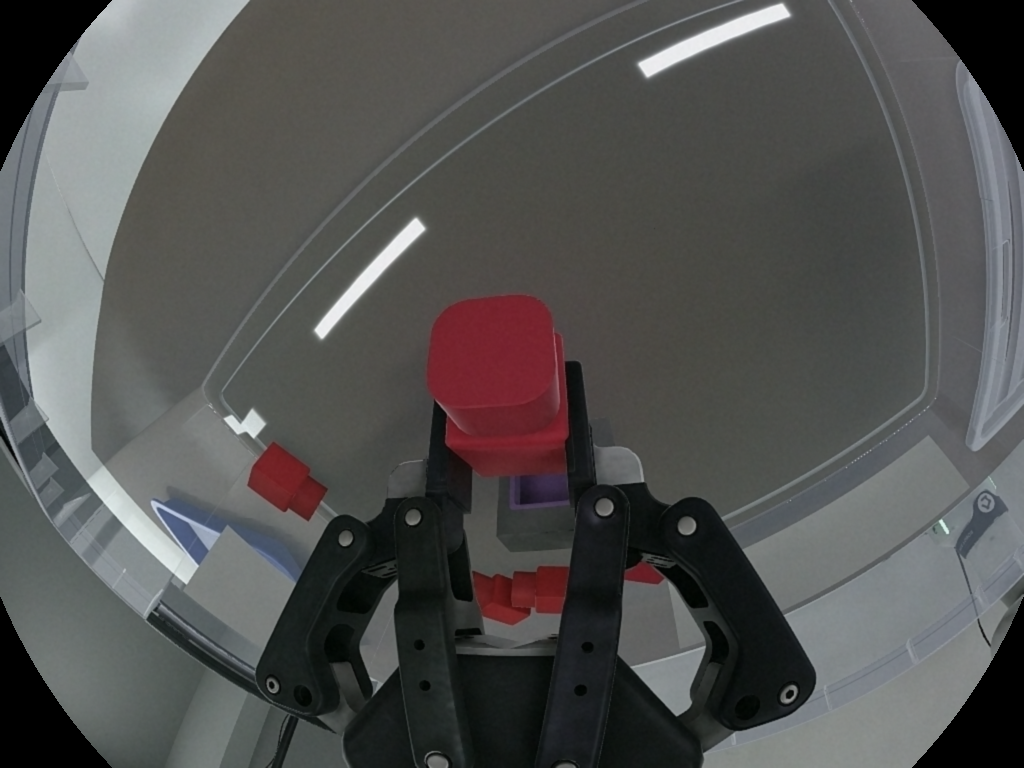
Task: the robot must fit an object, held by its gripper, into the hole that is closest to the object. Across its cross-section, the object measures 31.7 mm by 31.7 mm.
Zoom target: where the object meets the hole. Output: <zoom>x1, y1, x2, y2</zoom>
<zoom>360, 190, 780, 610</zoom>
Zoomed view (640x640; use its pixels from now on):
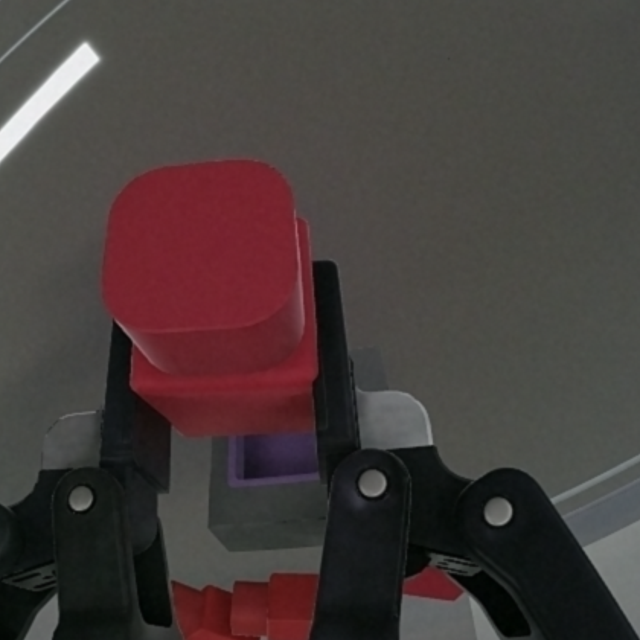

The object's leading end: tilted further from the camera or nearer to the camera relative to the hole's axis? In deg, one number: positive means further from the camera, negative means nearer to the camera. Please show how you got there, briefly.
If it were straight, the object would be seen about 36° from end-on
It's seen about 20° from end-on
Its back end leans 36 - 20 = 16° nearer to the camera, so its leading end points further from the camera
Answer: 16

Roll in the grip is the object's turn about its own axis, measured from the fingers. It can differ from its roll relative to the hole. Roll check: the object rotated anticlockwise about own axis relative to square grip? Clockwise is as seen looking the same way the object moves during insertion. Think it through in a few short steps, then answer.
Across its leading end, its midline runs from (181, 371) to (318, 363)
Square in the fingers, that would run from (181, 373) to (317, 361)
So it's rolled about 2° clockwise
Answer: No

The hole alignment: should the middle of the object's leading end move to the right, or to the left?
Right

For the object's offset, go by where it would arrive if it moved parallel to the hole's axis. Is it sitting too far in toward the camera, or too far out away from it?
Too far in toward the camera

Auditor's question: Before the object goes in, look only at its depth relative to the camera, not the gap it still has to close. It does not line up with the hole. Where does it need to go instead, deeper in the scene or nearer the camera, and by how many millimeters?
Deeper in the scene, 8.0 mm

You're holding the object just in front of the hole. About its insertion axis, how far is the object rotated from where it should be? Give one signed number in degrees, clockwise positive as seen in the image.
+2°

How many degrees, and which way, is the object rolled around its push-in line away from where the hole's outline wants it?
2° clockwise.
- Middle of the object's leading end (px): (249, 367)
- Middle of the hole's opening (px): (289, 425)
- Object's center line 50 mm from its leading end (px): (207, 263)
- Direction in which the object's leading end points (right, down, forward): [0.16, 0.43, 0.89]
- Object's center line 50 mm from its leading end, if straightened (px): (184, 202)
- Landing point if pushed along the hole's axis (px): (282, 452)
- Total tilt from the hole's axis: 16°
